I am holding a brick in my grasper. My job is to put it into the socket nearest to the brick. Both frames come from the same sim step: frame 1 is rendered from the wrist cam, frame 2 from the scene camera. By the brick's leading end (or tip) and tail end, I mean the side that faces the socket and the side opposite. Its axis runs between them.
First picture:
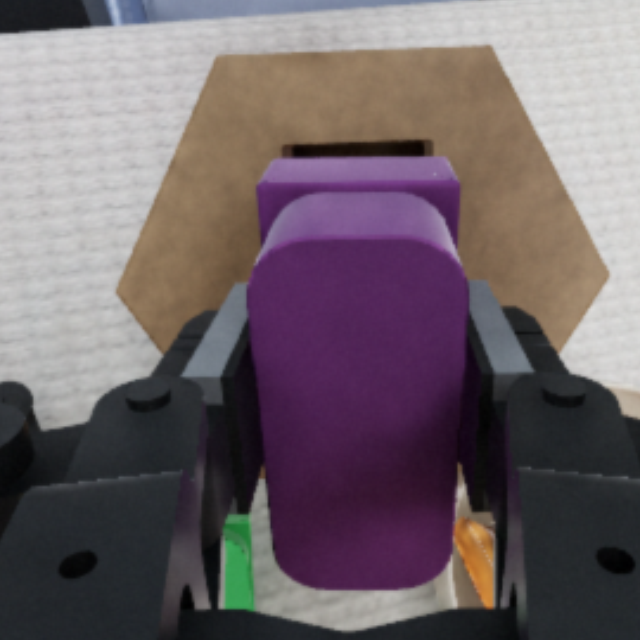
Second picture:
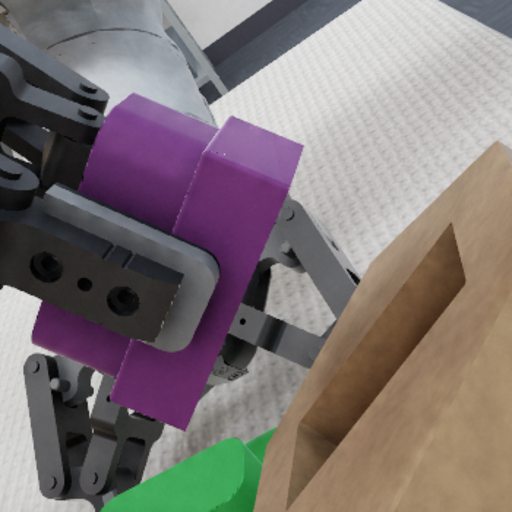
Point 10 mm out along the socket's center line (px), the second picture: [333, 340]
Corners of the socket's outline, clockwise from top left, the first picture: [280, 144], [433, 139], [434, 407], [299, 411]
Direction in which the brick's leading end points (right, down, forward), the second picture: [0.92, 0.39, 0.03]
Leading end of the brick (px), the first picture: [362, 320]
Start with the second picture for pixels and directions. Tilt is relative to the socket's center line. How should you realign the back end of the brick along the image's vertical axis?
Tilt it up
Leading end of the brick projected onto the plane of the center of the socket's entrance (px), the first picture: [362, 283]
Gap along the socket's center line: 33.5 mm
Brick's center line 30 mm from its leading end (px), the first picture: [360, 404]
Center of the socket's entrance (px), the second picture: [370, 363]
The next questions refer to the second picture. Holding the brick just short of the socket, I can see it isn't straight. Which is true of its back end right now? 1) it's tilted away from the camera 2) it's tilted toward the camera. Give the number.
1
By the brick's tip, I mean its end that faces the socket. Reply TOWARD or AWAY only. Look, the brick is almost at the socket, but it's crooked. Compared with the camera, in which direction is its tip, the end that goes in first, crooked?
TOWARD
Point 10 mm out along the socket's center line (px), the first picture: [362, 293]
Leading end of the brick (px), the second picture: [245, 287]
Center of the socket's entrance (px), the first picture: [362, 284]
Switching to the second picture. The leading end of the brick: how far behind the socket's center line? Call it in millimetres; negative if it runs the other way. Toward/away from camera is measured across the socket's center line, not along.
-0.1
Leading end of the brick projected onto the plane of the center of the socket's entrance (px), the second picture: [370, 363]
